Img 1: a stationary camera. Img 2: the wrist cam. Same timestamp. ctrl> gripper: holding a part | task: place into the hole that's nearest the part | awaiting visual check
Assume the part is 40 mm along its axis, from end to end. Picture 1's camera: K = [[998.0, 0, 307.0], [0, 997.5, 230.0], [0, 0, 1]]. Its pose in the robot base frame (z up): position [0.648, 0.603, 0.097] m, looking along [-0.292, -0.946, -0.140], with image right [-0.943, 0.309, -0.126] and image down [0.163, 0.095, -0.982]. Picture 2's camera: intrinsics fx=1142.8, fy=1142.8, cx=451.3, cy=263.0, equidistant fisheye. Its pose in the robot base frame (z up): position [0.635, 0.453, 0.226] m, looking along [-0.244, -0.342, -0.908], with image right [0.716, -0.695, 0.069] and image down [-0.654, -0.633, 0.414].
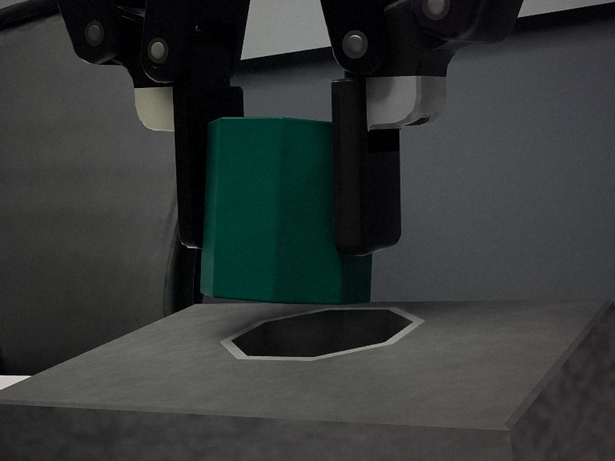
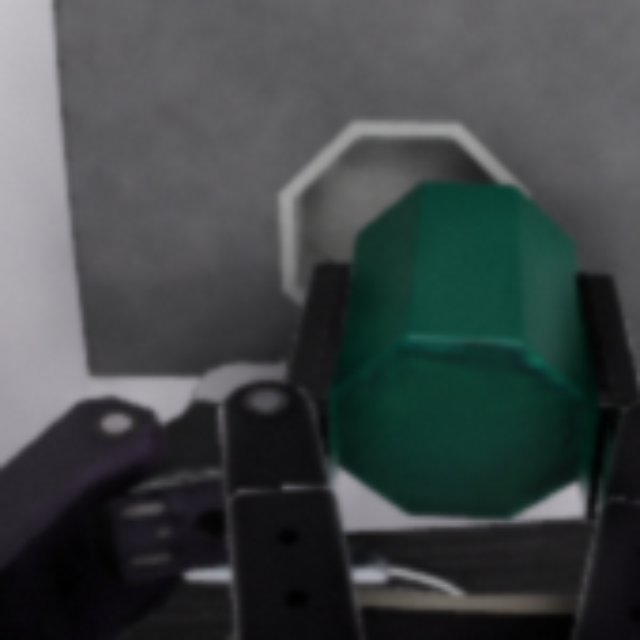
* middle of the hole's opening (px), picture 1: (321, 331)
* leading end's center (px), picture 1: (284, 298)
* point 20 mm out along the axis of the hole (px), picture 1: (310, 244)
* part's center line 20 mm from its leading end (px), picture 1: (289, 212)
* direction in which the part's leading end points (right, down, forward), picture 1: [-0.05, 1.00, -0.01]
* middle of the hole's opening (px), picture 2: (404, 242)
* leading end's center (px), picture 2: (464, 273)
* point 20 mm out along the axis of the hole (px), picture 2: (408, 292)
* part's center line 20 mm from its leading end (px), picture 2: (461, 350)
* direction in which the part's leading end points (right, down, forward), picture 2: [0.03, -0.60, 0.80]
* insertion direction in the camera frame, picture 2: [-0.07, -0.41, 0.91]
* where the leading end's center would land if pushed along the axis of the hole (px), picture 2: (461, 256)
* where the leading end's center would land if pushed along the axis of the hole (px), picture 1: (288, 328)
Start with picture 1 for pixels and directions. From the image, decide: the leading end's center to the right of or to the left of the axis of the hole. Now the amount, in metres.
left, 0.0074 m
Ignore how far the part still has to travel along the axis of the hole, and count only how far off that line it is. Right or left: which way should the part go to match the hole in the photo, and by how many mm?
Right, 7.4 mm
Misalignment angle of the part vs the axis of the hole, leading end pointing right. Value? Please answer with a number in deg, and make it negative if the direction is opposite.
-10.5
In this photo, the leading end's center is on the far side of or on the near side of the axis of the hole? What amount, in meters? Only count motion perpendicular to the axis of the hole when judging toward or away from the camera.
far side, 0.0073 m
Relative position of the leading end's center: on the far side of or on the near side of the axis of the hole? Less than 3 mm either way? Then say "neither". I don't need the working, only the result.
far side
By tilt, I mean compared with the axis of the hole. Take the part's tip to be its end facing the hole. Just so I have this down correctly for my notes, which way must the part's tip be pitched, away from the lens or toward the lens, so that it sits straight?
Away
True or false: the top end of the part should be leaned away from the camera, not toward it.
False
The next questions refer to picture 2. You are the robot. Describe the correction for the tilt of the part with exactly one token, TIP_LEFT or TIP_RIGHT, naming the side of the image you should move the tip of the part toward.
TIP_LEFT
